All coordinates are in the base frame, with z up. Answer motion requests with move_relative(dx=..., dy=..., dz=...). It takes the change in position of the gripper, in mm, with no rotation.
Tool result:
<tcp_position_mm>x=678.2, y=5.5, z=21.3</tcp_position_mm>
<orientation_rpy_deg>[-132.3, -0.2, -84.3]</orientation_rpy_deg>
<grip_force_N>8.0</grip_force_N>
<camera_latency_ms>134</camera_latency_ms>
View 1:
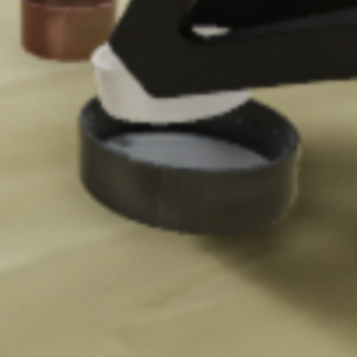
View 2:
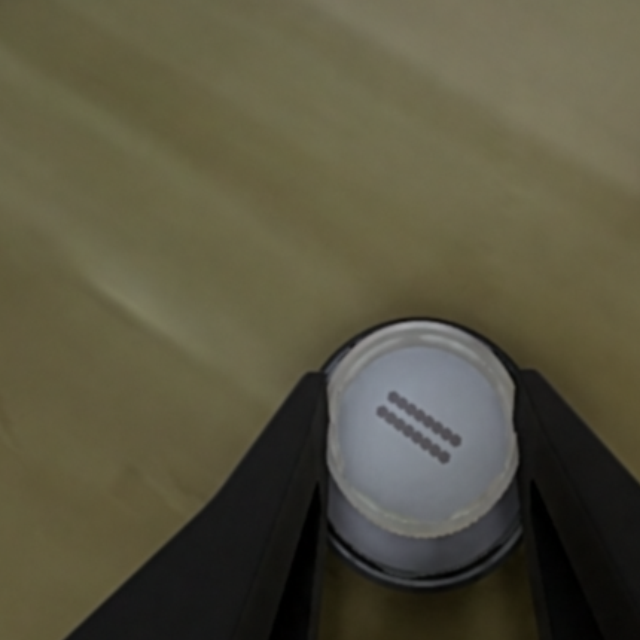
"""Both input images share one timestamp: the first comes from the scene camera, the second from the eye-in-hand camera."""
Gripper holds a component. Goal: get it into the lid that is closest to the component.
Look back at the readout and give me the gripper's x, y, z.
x=678.2, y=5.5, z=21.3
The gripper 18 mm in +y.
move_relative(dx=0.0, dy=18.0, dz=0.0)
